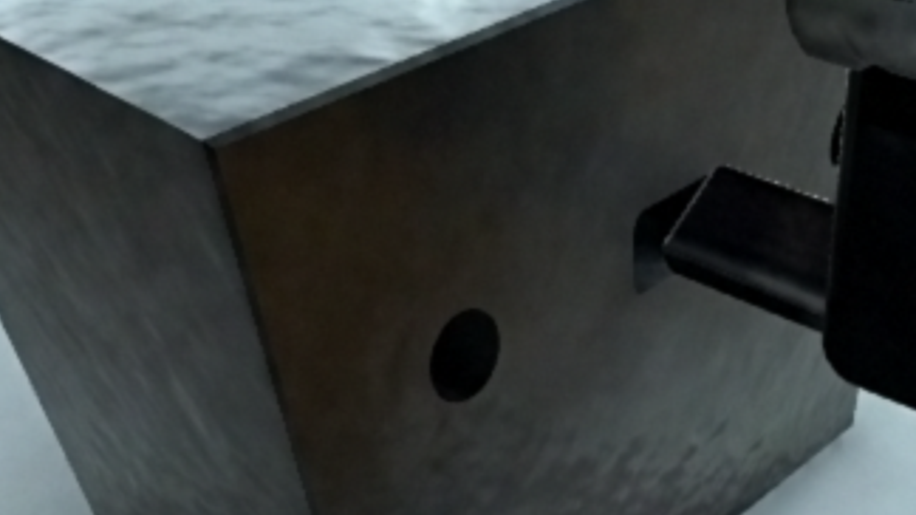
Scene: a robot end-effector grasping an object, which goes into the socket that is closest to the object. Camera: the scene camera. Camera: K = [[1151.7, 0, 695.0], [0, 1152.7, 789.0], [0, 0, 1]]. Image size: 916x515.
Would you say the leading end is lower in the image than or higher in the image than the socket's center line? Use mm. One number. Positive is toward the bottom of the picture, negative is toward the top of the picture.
-1.4
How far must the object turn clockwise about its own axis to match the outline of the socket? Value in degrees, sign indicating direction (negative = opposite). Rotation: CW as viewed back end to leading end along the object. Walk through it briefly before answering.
Across its leading end, its midline runs from [661, 261] to [722, 171]
Matched to the socket, that would run from [656, 237] to [725, 196]
So it's rolled about 29° anticlockwise
=> 29
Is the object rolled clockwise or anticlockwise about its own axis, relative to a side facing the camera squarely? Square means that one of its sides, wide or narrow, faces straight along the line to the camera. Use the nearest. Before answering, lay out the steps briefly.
Across its leading end, its midline runs from [661, 261] to [722, 171]
Square to the camera, that would run from [674, 273] to [710, 156]
So it's rolled about 30° clockwise
=> clockwise
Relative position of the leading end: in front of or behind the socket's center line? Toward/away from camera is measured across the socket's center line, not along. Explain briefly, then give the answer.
Leading end at [692, 216], socket at [682, 229]
Gap along the axis ≈ 1.9 mm
Pushed straight in, it lands at [676, 209]
Its miss has a component of 12.8 px toward the viewer
Scale that way ≈ 5.93 px/mm
Offset = 12.8 / 5.93 = 2.2 mm
=> in front
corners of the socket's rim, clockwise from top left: [632, 216], [731, 160], [727, 242], [633, 299]
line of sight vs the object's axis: 56°
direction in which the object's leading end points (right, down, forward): [-0.78, -0.49, 0.39]
